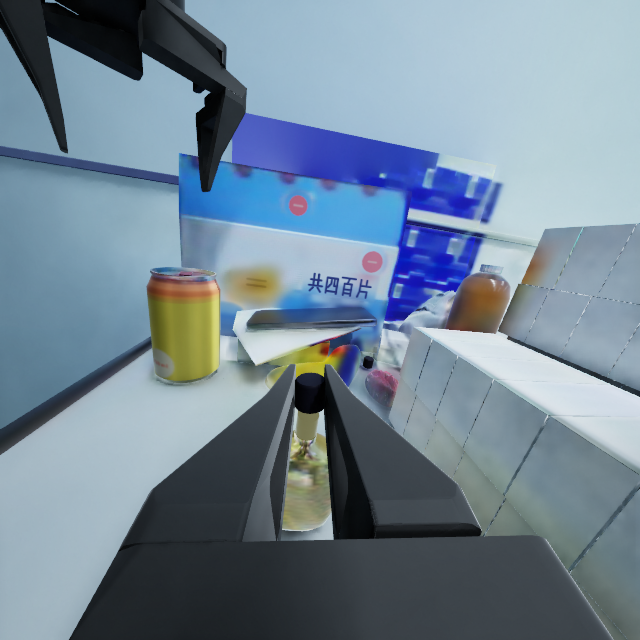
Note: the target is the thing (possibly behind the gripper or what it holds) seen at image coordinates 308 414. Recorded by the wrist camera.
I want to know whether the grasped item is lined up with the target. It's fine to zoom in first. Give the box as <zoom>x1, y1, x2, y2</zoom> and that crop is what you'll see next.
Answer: <zoom>260, 350, 360, 450</zoom>
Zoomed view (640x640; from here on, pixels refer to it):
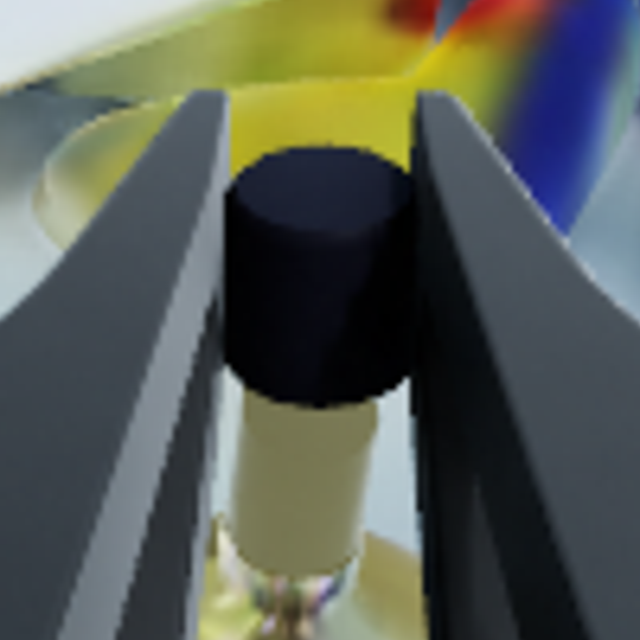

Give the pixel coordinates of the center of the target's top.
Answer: (310, 410)

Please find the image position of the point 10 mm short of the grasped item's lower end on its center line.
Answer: (323, 233)

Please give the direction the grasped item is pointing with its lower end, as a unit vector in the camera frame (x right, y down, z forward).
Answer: [-0.03, 0.97, 0.23]

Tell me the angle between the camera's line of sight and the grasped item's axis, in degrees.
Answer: 56 degrees

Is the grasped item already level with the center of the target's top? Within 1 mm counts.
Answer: no

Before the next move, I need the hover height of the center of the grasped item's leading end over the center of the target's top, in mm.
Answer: 9.7 mm

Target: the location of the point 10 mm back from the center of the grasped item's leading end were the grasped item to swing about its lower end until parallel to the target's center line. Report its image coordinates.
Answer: (337, 239)

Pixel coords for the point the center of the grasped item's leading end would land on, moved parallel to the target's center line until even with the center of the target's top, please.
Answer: (305, 455)

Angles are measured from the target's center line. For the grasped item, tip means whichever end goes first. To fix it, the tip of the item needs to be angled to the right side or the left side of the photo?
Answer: It needs to be angled to the left side.

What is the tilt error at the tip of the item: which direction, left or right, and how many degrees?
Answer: Right, 6°

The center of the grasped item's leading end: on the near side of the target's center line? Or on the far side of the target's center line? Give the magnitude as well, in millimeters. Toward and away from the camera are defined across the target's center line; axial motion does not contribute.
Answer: near side, 5.0 mm

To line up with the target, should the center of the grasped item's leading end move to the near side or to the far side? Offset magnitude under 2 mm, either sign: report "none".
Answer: far side
